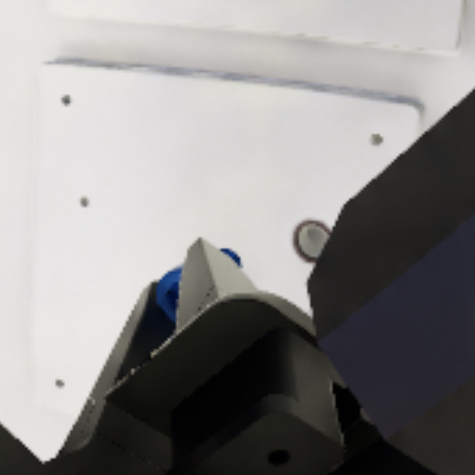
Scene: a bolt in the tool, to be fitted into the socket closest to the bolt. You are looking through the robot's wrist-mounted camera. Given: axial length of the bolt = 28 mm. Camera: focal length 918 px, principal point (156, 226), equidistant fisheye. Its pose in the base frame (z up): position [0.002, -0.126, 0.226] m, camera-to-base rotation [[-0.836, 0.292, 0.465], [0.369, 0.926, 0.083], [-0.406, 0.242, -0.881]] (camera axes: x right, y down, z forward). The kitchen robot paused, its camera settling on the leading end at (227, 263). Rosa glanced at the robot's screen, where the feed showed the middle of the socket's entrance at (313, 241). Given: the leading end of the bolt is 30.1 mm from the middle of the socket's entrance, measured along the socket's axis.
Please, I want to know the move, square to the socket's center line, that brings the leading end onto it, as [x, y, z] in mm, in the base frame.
[-12.4, 6.6, 0.0]

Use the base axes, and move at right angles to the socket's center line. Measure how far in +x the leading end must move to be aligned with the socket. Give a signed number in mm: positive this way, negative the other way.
-12.4

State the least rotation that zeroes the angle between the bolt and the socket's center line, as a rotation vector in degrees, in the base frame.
[-1, 0, 0]

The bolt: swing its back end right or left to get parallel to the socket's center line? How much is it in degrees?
Can't tell exactly from this view: somewhere between 14.0 degrees left and 46.0 degrees right. I'd look again from closer, or from another side.

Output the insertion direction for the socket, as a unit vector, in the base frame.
[0.00, 0.00, -1.00]

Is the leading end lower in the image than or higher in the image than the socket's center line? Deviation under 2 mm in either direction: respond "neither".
neither

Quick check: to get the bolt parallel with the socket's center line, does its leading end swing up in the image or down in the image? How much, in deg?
Unclear from this view: somewhere between 32.0 degrees up and 28.0 degrees down. I'd look again from closer, or from another side.

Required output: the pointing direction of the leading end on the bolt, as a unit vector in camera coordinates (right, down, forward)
[0.42, -0.22, 0.88]

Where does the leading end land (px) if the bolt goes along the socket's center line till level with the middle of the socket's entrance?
(264, 232)
